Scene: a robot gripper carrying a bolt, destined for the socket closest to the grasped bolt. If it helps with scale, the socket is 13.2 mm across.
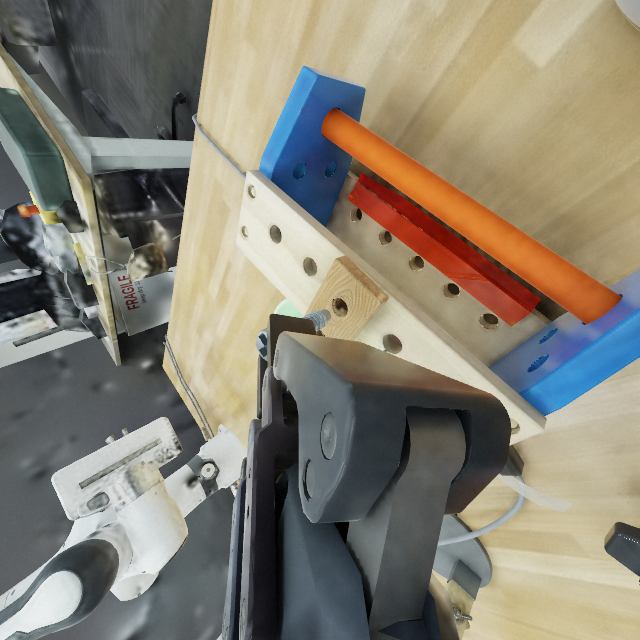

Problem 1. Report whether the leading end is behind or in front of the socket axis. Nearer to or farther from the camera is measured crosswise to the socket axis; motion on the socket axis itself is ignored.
in front
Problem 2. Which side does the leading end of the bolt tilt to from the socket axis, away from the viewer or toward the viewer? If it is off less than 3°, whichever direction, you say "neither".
away
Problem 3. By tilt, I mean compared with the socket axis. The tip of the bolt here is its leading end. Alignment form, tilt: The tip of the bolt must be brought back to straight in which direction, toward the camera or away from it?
The tip must be brought back 11° toward the camera.
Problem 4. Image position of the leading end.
(325, 315)
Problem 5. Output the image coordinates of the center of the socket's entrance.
(339, 307)
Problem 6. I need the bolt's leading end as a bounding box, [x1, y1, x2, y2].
[319, 308, 331, 321]
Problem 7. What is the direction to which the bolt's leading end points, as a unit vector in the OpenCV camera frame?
[0.53, -0.32, 0.78]
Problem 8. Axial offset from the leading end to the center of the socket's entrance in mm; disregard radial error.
15.5 mm
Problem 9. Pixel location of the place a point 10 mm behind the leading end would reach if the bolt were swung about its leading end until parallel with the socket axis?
(314, 321)
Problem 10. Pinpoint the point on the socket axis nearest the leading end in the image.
(324, 315)
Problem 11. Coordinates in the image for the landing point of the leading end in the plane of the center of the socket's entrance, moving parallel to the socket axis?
(341, 306)
